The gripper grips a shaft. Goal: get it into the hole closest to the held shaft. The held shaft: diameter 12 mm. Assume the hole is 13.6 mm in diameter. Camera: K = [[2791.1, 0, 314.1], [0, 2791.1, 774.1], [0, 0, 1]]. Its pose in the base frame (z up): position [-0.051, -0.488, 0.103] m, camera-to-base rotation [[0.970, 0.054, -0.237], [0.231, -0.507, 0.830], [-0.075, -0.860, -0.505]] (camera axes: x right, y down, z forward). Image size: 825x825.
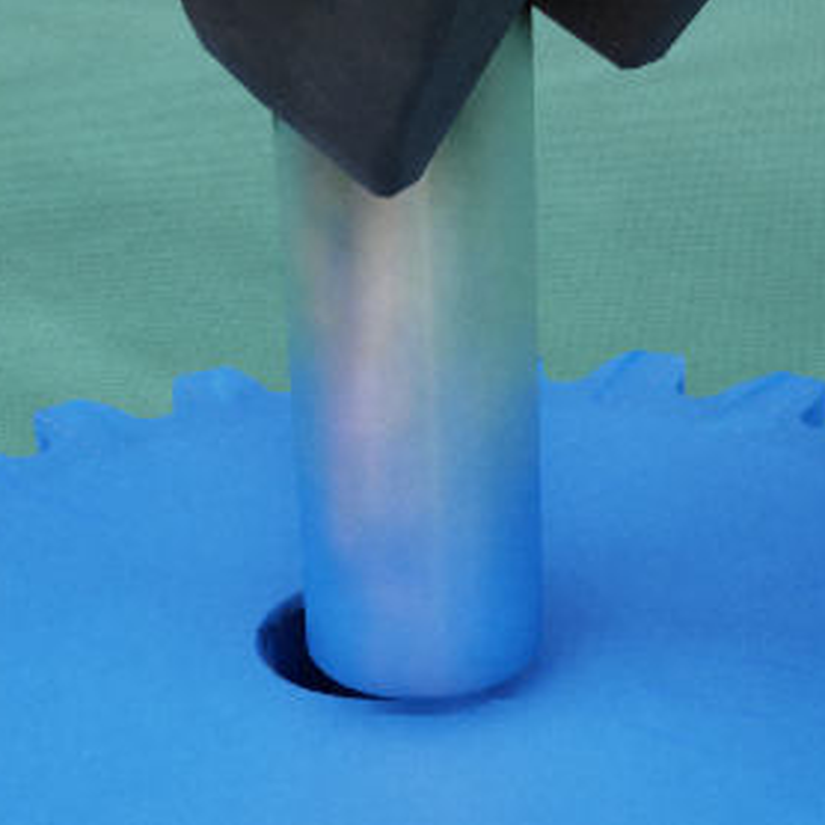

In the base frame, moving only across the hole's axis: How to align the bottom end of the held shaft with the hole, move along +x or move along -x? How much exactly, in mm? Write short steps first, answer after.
Move right ≈ -1.5 mm, along [0.97, 0.23, 0.00]
Move farther from the camera ≈ 3.7 mm, along [-0.23, 0.97, 0.00]
x: -1.5 × 0.97 + 3.7 × -0.23 = -2.3 mm
=> 2.3 mm -x

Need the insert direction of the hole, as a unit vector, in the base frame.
[0.00, 0.00, -1.00]

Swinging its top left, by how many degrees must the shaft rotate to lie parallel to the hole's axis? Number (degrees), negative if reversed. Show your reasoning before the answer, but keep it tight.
Lower end at (425, 646)
20 mm back along its center line: (409, 274)
If it were straight, that would be at (402, 273)
The difference has a component of 7.5 px right
At about 21.15 px/mm, that's 7.5 / 21.15 = 0.4 mm
Its top leans asin(0.4 / 20) = 1° that way, so its lower end points left
=> 1

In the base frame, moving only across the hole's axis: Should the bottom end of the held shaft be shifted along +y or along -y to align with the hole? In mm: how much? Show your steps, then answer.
Move right ≈ -1.5 mm, along [0.97, 0.23, 0.00]
Move farther from the camera ≈ 3.7 mm, along [-0.23, 0.97, 0.00]
y: -1.5 × 0.23 + 3.7 × 0.97 = 3.2 mm
=> 3.2 mm +y

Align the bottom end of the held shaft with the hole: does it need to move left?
yes

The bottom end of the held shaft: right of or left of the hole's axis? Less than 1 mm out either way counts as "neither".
right

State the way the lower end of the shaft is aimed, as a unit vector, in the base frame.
[-0.02, 0.01, -1.00]

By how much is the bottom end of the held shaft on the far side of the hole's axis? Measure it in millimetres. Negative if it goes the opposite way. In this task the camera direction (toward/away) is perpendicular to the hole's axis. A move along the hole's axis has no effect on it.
-3.7

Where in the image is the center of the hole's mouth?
(395, 631)

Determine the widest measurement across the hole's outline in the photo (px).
260

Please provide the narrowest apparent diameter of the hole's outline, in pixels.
119

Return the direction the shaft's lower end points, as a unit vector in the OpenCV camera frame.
[0.06, 0.86, 0.52]

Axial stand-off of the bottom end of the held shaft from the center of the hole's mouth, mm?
0.9 mm

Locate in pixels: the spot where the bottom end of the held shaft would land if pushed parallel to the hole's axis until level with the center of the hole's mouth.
(426, 662)

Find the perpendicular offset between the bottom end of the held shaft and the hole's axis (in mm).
3.9
